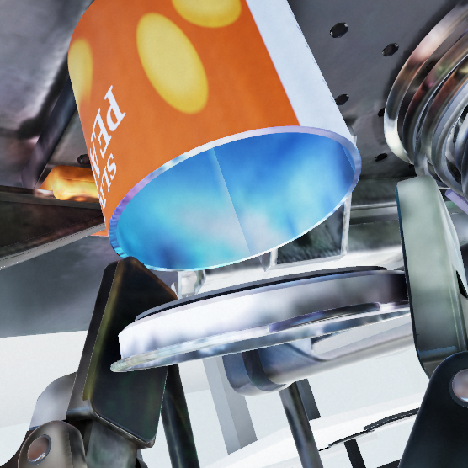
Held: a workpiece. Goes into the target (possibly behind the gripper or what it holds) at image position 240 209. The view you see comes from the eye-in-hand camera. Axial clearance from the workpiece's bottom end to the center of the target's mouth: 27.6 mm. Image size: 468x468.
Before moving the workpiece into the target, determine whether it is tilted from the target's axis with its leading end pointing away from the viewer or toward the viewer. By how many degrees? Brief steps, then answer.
If it were straight, the workpiece would be seen about 72° from end-on
It's seen about 84° from end-on
Its rear end leans 84 - 72 = 12° away from the viewer, so its leading end points toward the viewer
So: toward, 12°

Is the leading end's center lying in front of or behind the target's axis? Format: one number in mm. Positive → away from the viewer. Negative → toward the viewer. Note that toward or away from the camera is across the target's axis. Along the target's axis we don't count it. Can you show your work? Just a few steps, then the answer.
Leading end at [263, 297], target at [240, 209]
Gap along the axis ≈ 27.6 mm
Pushed straight in, it lands at [226, 187]
Its miss has a component of 24.7 px toward the viewer
Scale that way ≈ 2.0 px/mm
Offset = 24.7 / 2.0 = 12.4 mm
So: -12.4

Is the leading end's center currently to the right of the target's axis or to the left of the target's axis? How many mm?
left, 1.4 mm

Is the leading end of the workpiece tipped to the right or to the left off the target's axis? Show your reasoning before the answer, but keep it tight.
Leading end at [263, 297]
10 mm back along its center line: [272, 345]
If it were straight, that would be at [278, 342]
The difference has a component of 6.4 px to the left
At about 4.93 px/mm, that's 6.4 / 4.93 = 1.3 mm
Its rear end leans asin(1.3 / 10) = 7° that way, so its leading end points to the right
So: right
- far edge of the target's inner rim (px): [254, 254]
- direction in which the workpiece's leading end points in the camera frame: [-0.20, -0.96, 0.22]
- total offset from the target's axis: 12.5 mm
